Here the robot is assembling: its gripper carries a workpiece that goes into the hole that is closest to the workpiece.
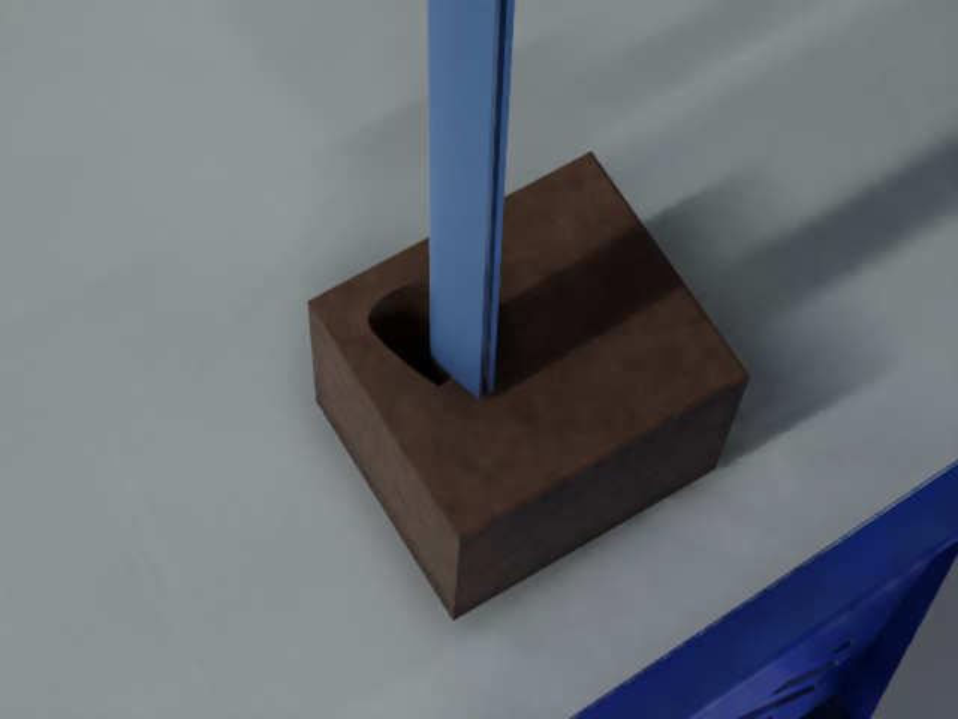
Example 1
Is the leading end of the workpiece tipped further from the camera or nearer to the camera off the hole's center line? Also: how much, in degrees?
nearer, 1°

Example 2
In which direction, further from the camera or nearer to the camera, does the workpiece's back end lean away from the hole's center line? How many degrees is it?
further, 1°

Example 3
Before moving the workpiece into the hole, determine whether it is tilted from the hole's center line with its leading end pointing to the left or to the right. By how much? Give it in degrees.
right, 1°

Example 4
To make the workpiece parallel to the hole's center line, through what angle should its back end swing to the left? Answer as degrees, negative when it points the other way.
-1

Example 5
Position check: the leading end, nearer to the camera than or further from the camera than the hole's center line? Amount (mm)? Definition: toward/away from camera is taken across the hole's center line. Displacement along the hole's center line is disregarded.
nearer, 5.5 mm

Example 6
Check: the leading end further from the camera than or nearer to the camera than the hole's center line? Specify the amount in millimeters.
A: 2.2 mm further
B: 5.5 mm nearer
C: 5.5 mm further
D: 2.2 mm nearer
B

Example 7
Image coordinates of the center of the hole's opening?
[421, 335]

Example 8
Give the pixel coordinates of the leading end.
[465, 362]

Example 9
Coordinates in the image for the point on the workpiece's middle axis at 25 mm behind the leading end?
[466, 293]

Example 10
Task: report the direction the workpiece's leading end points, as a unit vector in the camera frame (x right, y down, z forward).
[-0.02, 0.41, 0.91]

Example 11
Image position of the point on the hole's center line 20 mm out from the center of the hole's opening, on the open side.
[422, 280]

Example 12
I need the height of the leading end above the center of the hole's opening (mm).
2.6 mm

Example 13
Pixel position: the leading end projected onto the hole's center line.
[421, 328]

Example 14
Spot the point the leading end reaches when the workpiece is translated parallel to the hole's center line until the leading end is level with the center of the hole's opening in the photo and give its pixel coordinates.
[464, 369]

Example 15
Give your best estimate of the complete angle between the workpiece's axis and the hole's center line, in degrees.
1°
